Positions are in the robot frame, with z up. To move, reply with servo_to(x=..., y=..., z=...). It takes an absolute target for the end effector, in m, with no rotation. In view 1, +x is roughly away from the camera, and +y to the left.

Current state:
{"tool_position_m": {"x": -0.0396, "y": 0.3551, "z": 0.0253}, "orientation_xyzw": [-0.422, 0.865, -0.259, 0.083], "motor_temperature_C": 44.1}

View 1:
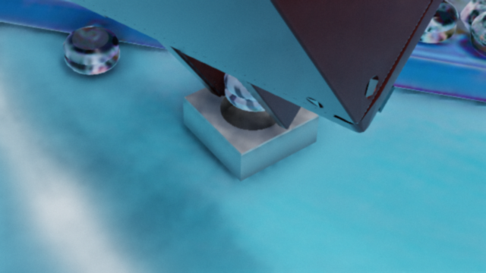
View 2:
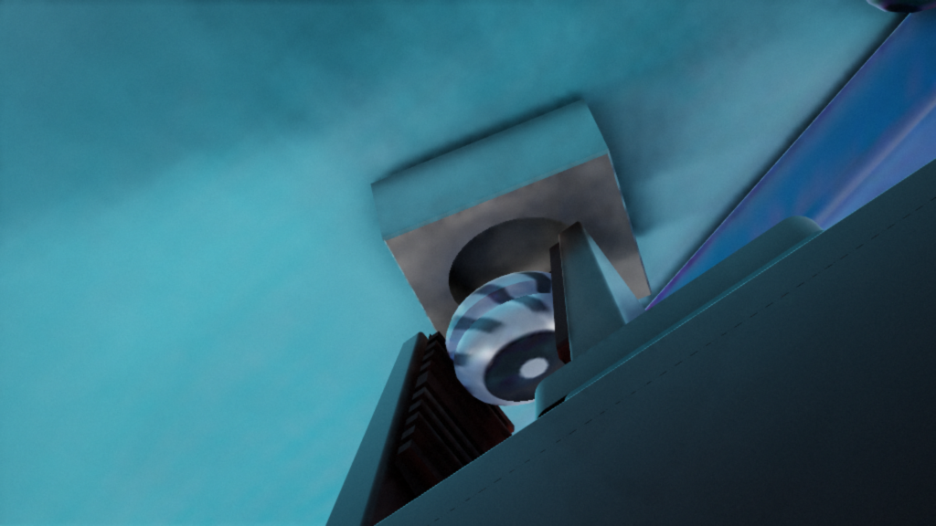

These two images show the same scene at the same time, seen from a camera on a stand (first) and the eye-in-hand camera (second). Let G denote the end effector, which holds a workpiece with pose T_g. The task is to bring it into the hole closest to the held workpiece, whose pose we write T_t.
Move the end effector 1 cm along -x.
servo_to(x=-0.0496, y=0.3551, z=0.0253)
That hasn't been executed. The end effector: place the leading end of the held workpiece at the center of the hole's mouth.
servo_to(x=-0.0363, y=0.3563, z=0.0169)
